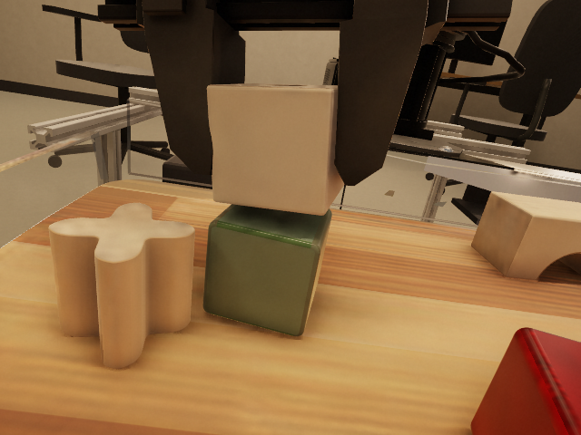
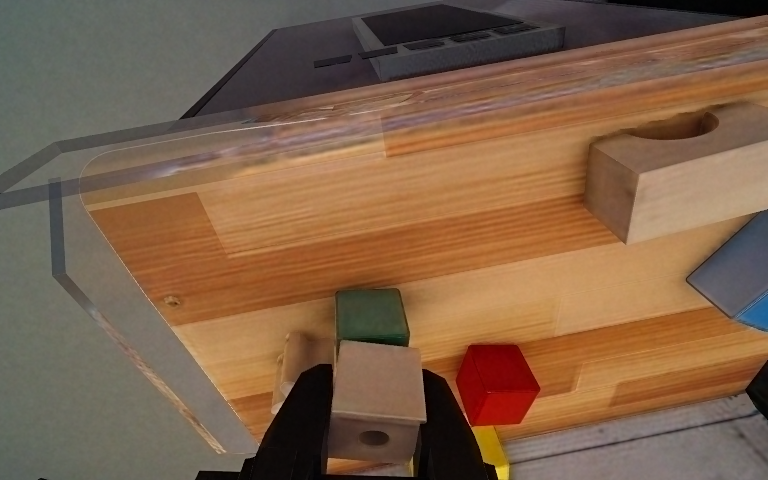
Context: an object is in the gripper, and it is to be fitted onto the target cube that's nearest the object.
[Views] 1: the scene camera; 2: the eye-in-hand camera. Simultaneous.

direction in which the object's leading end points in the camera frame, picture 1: [-0.02, 0.93, 0.36]
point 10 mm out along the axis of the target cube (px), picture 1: [282, 179]
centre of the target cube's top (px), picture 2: [372, 362]

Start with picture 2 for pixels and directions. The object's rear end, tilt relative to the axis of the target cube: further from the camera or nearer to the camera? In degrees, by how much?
0.6° nearer

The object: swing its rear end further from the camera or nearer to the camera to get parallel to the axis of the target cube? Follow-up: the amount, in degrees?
0.6° further
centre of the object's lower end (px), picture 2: [375, 367]
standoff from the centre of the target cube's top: 5.1 mm
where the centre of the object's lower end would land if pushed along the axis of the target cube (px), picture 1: [281, 209]

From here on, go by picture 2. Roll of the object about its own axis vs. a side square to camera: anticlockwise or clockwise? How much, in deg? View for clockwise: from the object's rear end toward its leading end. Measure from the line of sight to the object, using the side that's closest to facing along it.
7.1° clockwise
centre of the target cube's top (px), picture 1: [277, 213]
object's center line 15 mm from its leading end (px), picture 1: [284, 140]
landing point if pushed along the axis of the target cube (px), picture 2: [374, 356]
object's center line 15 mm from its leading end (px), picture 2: [374, 402]
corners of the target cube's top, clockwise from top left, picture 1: [208, 220], [245, 188], [332, 207], [320, 246]

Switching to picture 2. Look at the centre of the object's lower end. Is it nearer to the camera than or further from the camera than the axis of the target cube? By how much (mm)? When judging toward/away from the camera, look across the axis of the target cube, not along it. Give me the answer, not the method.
3.3 mm nearer

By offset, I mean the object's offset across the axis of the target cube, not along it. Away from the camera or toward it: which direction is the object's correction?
Away from the camera.

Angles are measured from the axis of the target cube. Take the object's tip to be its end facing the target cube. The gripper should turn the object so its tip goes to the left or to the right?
So the tip goes to the left.

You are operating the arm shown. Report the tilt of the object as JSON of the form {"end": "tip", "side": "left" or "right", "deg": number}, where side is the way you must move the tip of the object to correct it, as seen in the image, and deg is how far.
{"end": "tip", "side": "left", "deg": 7.6}
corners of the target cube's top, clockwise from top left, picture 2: [336, 339], [410, 335], [404, 381], [337, 386]
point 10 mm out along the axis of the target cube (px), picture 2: [375, 383]

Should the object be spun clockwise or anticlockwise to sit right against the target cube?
anticlockwise

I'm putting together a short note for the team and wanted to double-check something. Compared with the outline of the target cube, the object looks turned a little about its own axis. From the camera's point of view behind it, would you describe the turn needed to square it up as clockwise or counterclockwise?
Counterclockwise
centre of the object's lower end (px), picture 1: [284, 193]

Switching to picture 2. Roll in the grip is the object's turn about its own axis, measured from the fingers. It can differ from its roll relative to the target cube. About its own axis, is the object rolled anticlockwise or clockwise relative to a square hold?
clockwise
